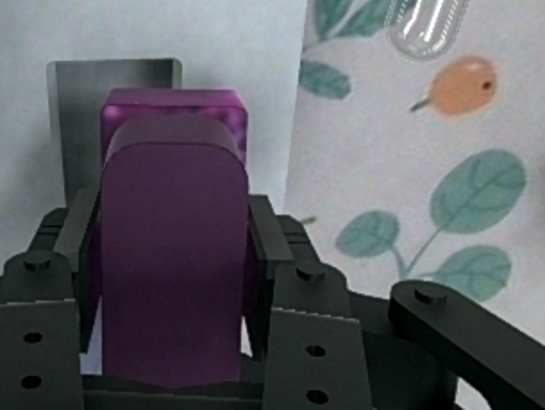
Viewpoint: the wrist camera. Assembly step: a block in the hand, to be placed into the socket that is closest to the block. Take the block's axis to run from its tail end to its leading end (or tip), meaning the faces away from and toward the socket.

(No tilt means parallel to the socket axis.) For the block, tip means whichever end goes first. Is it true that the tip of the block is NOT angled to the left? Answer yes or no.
yes
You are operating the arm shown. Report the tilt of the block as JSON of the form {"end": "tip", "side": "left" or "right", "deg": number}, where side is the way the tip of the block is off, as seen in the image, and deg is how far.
{"end": "tip", "side": "right", "deg": 3.9}
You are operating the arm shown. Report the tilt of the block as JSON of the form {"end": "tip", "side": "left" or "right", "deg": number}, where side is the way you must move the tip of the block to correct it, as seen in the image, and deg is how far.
{"end": "tip", "side": "left", "deg": 3.9}
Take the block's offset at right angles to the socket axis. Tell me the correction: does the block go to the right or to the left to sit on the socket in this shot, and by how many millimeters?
To the left, 13.5 millimeters
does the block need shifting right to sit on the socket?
no
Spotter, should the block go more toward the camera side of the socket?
Yes
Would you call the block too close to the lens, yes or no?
No
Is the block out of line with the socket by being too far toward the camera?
No
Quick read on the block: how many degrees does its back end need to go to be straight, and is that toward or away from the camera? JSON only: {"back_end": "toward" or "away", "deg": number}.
{"back_end": "away", "deg": 13.4}
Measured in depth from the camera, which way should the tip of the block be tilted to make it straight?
Toward the camera
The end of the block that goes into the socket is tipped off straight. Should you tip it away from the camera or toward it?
toward
